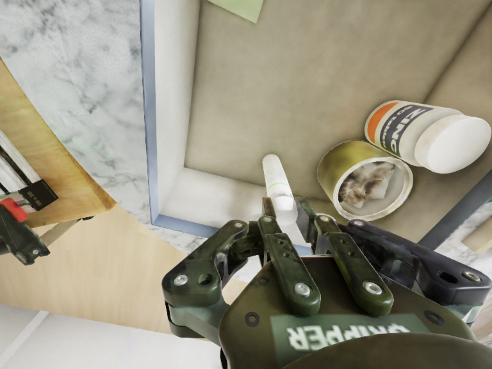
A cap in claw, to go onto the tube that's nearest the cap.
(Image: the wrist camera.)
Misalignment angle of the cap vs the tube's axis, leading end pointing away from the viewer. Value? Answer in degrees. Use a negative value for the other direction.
-14
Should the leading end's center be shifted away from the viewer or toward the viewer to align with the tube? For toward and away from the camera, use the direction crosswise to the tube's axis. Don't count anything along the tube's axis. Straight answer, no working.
Away
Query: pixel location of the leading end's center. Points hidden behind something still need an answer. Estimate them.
(281, 205)
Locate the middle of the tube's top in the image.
(281, 200)
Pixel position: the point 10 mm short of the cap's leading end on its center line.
(283, 214)
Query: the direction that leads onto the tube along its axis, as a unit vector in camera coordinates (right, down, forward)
[0.01, -0.48, 0.87]
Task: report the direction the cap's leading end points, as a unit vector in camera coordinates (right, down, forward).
[0.01, -0.70, 0.72]
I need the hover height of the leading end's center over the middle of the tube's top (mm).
10.6 mm
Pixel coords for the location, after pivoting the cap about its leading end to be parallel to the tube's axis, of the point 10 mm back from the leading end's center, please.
(283, 212)
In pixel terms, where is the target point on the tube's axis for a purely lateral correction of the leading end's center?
(282, 207)
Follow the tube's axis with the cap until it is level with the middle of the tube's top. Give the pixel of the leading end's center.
(280, 198)
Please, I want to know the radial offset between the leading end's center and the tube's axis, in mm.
2.8 mm
